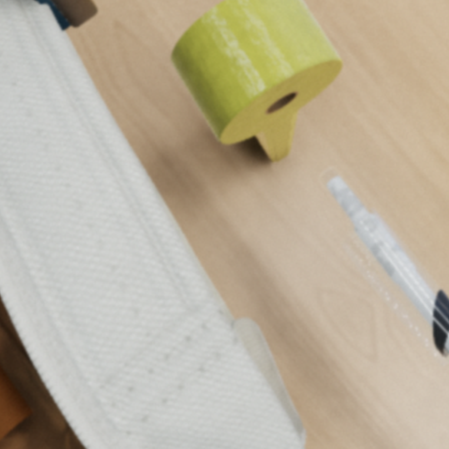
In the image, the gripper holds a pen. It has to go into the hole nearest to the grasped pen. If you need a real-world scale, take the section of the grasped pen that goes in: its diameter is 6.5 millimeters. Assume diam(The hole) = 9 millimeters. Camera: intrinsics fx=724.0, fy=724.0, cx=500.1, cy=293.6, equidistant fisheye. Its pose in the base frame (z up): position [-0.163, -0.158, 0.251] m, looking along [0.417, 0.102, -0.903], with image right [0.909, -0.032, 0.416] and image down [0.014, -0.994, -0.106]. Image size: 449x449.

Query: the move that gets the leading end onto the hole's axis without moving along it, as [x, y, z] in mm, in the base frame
[-0.6, -0.4, 2.4]
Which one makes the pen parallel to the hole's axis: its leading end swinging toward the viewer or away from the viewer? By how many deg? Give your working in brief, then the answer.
If it were straight, the pen would be seen about 83° from end-on
It's seen about 71° from end-on
Its back end leans 83 - 71 = 12° toward the viewer, so its leading end points away from the viewer
=> 12° toward
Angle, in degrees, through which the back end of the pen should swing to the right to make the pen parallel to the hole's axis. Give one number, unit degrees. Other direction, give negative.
-4
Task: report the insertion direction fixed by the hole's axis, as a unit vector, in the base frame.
[-0.56, 0.83, 0.00]
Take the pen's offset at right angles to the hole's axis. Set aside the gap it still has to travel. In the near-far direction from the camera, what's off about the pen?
It's too far from the camera.
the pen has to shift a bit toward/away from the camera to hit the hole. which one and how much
toward, 2.5 mm
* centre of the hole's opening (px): [281, 102]
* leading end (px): [326, 172]
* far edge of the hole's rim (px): [283, 106]
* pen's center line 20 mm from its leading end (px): [371, 231]
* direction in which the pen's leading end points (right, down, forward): [-0.62, -0.78, 0.05]
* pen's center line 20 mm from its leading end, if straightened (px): [367, 236]
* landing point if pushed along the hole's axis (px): [282, 104]
